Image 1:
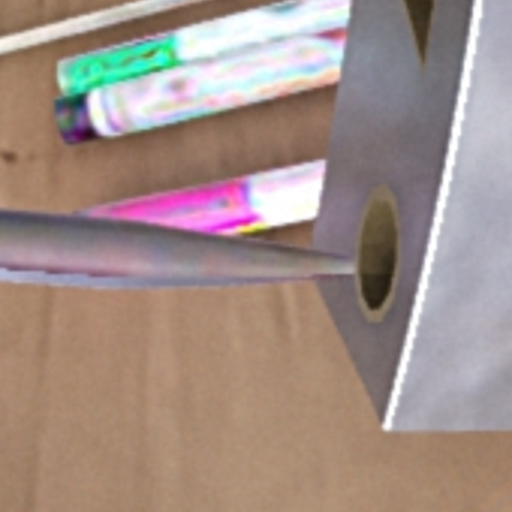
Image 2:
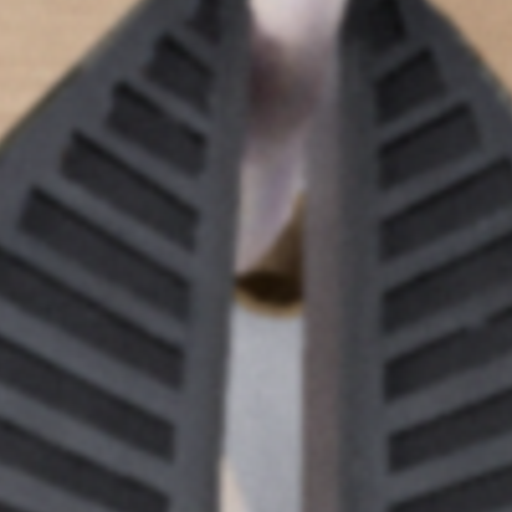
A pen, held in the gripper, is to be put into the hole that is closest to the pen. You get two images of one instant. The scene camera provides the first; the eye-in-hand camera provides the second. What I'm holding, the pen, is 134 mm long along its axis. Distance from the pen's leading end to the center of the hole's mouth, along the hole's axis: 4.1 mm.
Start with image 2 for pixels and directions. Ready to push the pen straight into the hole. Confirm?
Not yet. Move the pen 4.2 mm right and 2.2 mm toward the top of the picture. Then guide it straight in.
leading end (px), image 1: (351, 266)
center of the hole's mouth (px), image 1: (377, 253)
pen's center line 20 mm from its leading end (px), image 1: (151, 255)
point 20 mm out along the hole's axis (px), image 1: (187, 243)
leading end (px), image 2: (241, 262)
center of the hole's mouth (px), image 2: (280, 252)
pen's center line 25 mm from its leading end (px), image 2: (256, 196)
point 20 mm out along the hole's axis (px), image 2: (294, 201)
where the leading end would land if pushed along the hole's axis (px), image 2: (239, 272)
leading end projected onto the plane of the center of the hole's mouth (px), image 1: (390, 268)
